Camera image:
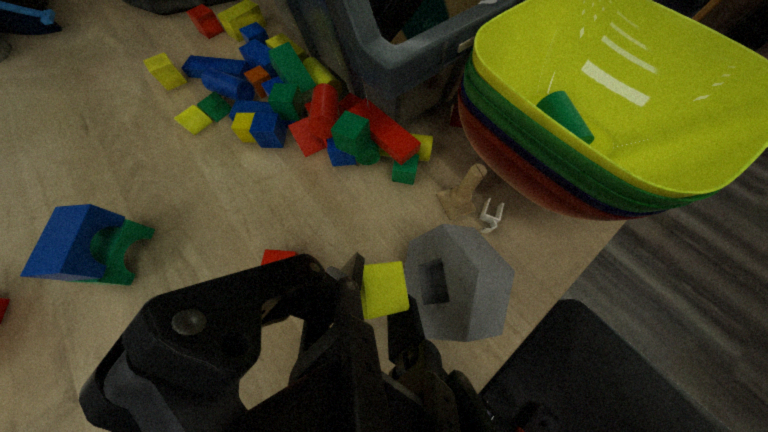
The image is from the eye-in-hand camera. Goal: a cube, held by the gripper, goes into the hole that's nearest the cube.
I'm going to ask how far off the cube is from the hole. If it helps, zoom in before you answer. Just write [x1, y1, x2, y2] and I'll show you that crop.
[360, 210, 500, 350]
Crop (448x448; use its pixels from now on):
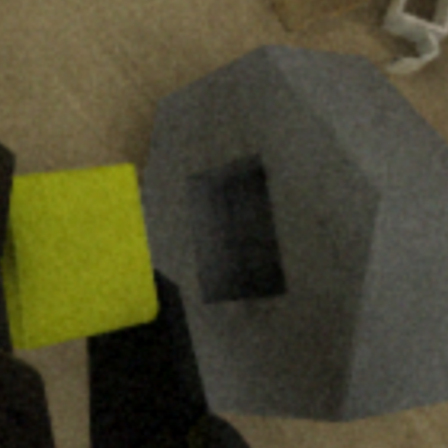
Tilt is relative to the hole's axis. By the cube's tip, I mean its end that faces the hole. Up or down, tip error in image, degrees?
Up 6°
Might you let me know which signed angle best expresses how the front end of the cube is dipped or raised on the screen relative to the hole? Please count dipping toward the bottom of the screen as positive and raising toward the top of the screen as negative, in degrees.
-6°
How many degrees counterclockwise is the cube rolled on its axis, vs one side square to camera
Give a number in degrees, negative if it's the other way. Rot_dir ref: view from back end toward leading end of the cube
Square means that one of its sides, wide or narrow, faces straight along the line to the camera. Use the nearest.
-1
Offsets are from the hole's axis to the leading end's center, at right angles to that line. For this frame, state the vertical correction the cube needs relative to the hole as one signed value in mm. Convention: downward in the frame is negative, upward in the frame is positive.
+2.0 mm
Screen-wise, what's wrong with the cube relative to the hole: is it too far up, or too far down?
It's too far down on the screen.
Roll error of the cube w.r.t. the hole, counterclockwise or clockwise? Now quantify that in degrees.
4° clockwise
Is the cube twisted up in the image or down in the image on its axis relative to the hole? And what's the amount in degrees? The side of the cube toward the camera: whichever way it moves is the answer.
4° down
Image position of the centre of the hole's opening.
(230, 230)
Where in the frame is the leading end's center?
(110, 243)
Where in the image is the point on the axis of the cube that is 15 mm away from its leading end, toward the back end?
(48, 253)
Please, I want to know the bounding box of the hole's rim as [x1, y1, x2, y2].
[183, 151, 287, 304]
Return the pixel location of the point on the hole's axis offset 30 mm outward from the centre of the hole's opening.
(122, 233)
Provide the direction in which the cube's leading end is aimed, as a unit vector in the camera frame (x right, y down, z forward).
[0.87, 0.01, 0.49]
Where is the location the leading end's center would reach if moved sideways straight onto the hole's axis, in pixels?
(110, 233)
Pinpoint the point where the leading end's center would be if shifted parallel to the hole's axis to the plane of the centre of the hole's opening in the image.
(231, 239)
